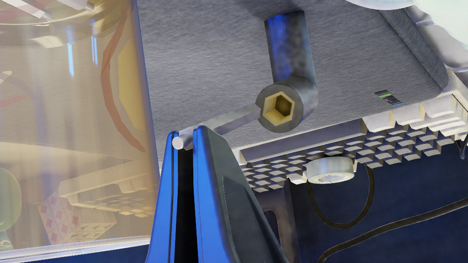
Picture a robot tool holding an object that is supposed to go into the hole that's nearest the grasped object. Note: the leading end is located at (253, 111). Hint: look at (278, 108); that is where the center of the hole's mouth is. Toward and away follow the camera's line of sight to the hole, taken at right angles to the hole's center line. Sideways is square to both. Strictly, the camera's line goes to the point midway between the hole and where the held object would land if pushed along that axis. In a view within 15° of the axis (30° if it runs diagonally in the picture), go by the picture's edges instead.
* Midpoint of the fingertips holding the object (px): (199, 135)
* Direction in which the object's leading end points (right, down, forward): [0.36, -0.17, 0.92]
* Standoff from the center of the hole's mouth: 26 mm
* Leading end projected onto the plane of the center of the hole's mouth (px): (273, 100)

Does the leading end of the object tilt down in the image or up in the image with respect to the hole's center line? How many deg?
2° down

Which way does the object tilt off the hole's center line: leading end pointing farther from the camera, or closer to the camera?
Closer

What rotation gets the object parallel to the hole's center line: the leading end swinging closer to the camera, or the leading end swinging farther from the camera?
Farther

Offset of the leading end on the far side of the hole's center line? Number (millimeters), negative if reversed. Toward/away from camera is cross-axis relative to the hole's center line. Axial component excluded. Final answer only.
0
